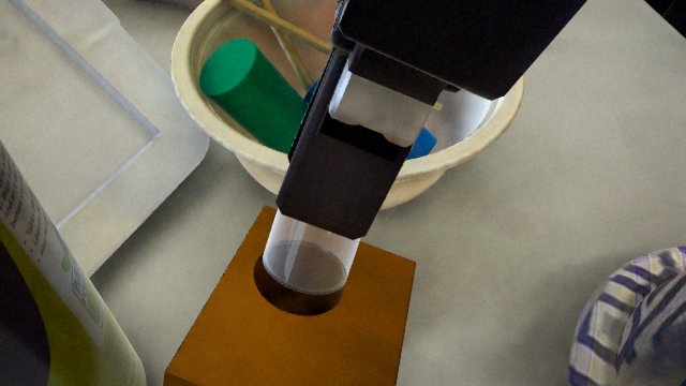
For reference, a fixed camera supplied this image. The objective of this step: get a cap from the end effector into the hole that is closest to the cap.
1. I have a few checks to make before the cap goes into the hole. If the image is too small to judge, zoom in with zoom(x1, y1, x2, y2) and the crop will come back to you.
zoom(230, 180, 430, 380)
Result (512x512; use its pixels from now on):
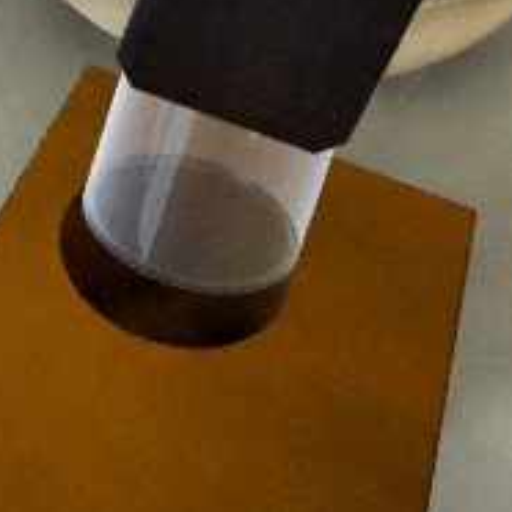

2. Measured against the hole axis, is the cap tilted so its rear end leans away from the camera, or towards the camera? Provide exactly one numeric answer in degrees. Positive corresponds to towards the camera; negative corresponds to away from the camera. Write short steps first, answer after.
If it were straight, the cap would be seen about 45° from end-on
It's seen about 56° from end-on
Its rear end leans 56 - 45 = 11° away from the camera, so its leading end points towards the camera
Answer: -11

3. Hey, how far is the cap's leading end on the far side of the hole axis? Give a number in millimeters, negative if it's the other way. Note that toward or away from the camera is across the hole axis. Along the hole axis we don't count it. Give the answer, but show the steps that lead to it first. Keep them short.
Leading end at [192, 220], hole at [178, 249]
Gap along the axis ≈ 2.3 mm
Pushed straight in, it lands at [187, 234]
Its miss has a component of 17.1 px away from the camera
Scale that way ≈ 7.07 px/mm
Offset = 17.1 / 7.07 = 2.4 mm
Answer: +2.4

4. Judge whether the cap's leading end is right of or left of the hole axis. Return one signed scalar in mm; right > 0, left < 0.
+0.3
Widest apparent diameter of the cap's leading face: 222 px
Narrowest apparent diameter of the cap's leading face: 127 px
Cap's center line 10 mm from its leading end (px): [218, 140]
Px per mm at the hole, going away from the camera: 7.2
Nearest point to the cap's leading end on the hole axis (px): [183, 235]
